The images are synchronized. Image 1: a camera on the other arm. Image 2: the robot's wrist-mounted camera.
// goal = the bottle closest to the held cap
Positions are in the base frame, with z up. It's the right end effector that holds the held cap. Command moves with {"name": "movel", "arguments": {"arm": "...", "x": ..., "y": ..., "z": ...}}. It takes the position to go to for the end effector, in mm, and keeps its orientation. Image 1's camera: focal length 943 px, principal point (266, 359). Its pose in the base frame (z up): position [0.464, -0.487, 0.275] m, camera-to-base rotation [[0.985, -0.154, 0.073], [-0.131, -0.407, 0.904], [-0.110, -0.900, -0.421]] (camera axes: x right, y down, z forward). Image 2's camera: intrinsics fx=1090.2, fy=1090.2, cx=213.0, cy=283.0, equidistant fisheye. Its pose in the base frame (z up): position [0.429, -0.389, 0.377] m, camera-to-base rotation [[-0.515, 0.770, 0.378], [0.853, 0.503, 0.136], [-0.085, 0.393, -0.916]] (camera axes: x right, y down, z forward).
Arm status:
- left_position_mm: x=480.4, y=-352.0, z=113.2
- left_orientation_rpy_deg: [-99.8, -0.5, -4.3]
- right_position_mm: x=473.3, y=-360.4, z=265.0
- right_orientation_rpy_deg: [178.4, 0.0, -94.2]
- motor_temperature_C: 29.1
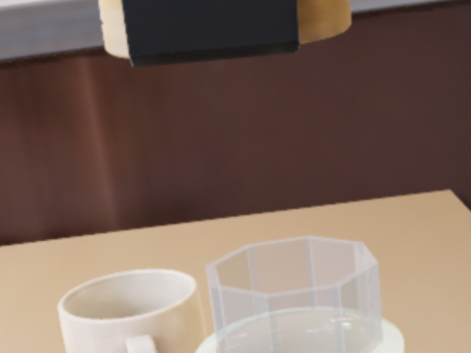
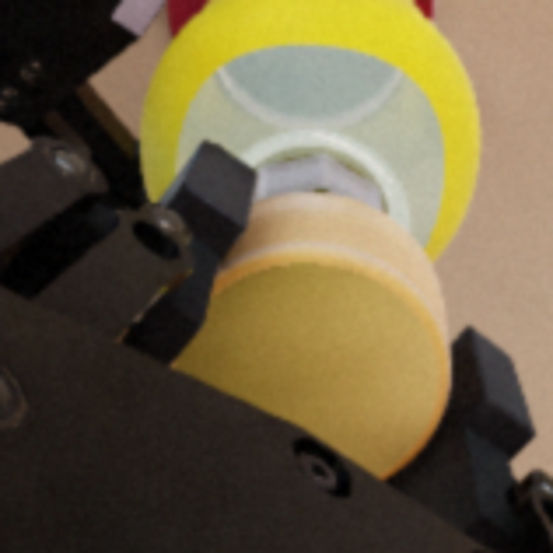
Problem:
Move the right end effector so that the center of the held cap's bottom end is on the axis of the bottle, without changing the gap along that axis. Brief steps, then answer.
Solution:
Now at x=473.3, y=-360.4, z=265.0
Move by x=5.2, y=3.2, z=0.0
x: 473.3 + 5.2 = 478.5
y: -360.4 + 3.2 = -357.2
z: 265.0 + 0.0 = 265.0
=> {"name": "movel", "arguments": {"arm": "right", "x": 478.5, "y": -357.2, "z": 265.0}}
